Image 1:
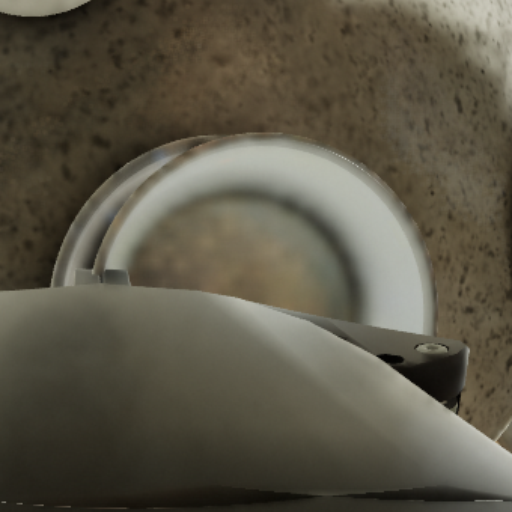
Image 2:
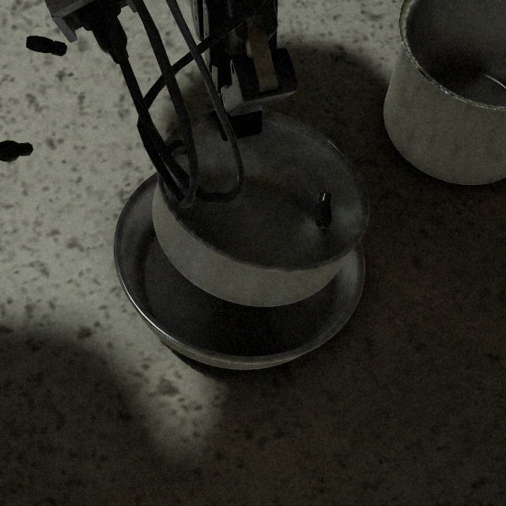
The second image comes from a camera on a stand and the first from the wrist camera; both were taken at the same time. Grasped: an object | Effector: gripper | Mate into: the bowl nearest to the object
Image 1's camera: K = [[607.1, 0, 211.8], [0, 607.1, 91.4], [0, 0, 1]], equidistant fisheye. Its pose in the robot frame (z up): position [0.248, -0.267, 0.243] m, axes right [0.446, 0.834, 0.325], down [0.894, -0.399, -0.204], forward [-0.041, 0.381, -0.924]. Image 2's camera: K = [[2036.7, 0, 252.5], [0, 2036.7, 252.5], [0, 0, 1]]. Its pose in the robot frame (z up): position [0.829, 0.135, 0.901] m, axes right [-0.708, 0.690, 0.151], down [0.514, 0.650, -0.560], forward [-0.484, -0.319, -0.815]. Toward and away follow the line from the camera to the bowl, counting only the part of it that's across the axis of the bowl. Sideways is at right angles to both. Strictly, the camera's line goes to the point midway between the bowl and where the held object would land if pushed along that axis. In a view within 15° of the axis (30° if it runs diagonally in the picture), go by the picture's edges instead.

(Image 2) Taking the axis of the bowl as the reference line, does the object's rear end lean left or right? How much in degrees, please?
Right, 5 degrees
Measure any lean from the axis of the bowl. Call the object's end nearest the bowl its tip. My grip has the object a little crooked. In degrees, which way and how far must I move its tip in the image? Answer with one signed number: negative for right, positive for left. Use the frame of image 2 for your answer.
-5°
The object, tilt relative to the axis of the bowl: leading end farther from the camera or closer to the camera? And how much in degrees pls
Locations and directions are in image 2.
Closer, 8 degrees
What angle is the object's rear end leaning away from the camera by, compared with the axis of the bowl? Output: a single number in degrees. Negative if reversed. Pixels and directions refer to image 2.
8
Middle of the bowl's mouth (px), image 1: [229, 309]
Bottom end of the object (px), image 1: [240, 313]
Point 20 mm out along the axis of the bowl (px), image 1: [249, 316]
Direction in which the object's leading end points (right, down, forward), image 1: [-0.24, 0.34, 0.91]
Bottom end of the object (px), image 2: [243, 239]
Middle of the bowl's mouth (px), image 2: [240, 253]
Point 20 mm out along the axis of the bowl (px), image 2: [246, 231]
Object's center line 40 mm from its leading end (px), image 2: [263, 188]
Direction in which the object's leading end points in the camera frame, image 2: [-0.25, 0.64, 0.72]
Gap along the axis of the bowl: 11.8 mm
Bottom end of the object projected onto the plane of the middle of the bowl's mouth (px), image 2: [240, 252]
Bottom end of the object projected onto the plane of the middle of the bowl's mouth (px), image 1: [228, 309]
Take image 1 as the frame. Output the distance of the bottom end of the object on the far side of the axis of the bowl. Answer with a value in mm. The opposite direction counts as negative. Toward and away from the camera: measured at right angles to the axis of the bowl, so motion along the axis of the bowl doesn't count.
-0.4
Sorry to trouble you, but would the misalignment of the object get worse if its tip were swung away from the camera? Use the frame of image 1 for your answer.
Yes
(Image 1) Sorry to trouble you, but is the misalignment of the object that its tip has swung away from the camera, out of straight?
Yes
